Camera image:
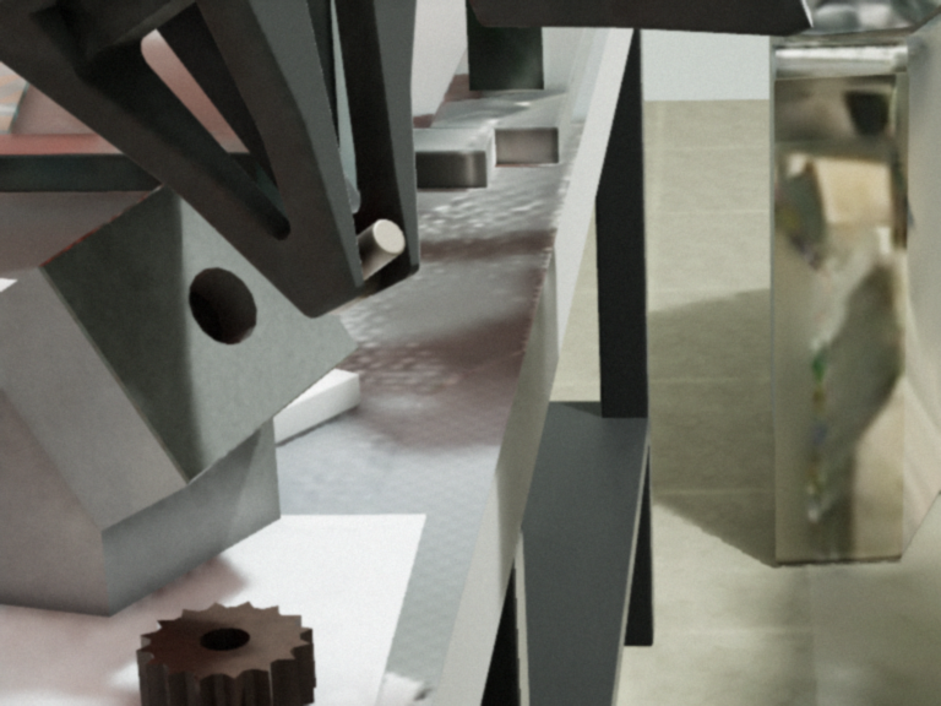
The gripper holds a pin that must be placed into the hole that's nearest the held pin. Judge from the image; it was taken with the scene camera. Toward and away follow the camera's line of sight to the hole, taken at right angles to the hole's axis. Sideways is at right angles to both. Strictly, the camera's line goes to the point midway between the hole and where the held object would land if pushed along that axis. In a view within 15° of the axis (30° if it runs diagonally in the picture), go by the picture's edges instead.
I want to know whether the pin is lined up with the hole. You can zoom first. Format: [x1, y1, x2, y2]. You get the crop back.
[160, 170, 490, 500]
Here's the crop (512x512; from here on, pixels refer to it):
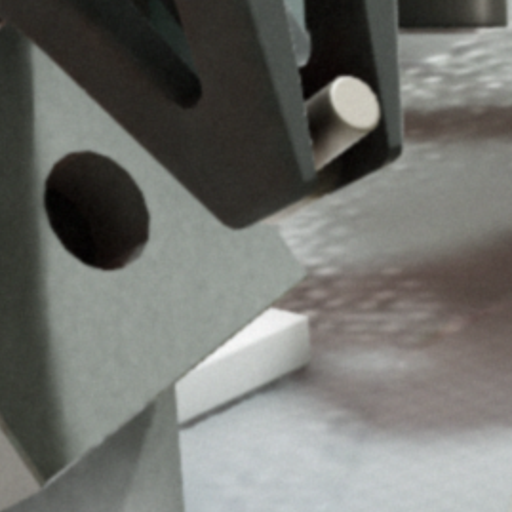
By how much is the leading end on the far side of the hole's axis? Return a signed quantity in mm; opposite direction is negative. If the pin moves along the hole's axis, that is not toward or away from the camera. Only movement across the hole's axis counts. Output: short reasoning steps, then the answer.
Leading end at (258, 175), hole at (97, 210)
Gap along the axis ≈ 35.0 mm
Pushed straight in, it lands at (89, 274)
Its miss has a component of 39.1 px to the near side
Scale that way ≈ 6.18 px/mm
Offset = 39.1 / 6.18 = 6.3 mm
Answer: -6.3
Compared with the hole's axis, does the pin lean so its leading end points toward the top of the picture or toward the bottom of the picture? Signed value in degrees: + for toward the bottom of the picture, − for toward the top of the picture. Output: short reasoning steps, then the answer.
Leading end at (258, 175)
10 mm back along its center line: (307, 139)
If it were straight, that would be at (310, 145)
The difference has a component of 6.9 px toward the top of the picture
At about 8.73 px/mm, that's 6.9 / 8.73 = 0.8 mm
Its rear end leans asin(0.8 / 10) = 5° that way, so its leading end points toward the bottom of the picture
Answer: 5
